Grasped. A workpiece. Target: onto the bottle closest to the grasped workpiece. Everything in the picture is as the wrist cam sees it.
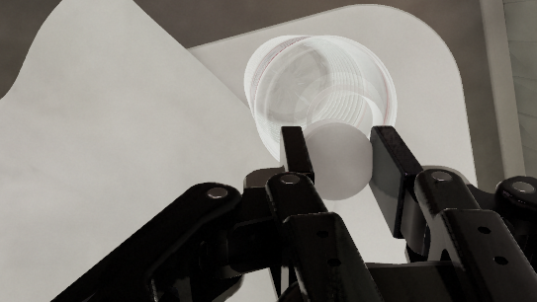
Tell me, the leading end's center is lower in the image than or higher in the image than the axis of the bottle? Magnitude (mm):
Lower, 10.0 mm
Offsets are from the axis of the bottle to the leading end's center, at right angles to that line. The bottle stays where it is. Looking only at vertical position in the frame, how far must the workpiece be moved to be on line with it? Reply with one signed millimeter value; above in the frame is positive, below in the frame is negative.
+10.0 mm
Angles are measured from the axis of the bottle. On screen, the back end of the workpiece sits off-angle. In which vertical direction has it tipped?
Up
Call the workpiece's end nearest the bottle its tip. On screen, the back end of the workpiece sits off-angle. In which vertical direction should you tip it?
Down
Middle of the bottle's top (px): (343, 121)
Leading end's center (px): (330, 156)
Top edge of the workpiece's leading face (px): (331, 118)
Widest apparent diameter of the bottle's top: 76 px
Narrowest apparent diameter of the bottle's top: 71 px
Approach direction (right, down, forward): [-0.08, -0.25, 0.96]
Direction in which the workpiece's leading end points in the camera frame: [-0.03, -0.17, 0.99]
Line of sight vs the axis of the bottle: 17 degrees
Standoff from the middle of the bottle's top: 15.0 mm
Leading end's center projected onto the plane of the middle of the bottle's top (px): (322, 147)
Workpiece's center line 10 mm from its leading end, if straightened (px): (336, 163)
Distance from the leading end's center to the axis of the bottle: 12.7 mm
